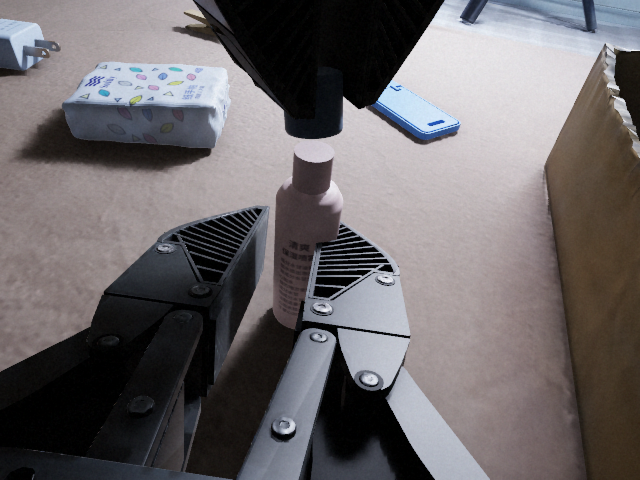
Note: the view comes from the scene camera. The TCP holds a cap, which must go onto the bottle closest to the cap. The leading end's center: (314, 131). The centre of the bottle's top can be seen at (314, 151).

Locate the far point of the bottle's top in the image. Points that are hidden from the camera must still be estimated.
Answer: (315, 140)
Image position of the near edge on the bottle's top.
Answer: (313, 162)
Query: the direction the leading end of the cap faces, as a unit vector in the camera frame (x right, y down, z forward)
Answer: [0.03, 0.86, 0.50]
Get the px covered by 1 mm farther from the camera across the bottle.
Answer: 1.9
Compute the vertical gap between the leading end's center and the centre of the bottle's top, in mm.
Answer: 8.3
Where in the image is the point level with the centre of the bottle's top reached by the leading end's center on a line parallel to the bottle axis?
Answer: (311, 158)
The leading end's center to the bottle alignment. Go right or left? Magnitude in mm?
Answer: 0.5 mm right
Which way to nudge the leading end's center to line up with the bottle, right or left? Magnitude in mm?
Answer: 0.5 mm right
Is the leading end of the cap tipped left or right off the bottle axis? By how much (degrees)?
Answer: 7° right
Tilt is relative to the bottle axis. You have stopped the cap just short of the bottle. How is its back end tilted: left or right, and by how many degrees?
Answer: Left, 7°
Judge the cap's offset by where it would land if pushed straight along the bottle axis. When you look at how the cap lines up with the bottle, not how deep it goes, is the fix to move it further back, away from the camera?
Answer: Yes
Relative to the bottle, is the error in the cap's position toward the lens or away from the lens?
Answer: Toward the lens
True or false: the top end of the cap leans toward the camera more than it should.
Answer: False
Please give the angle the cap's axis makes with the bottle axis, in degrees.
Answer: 14
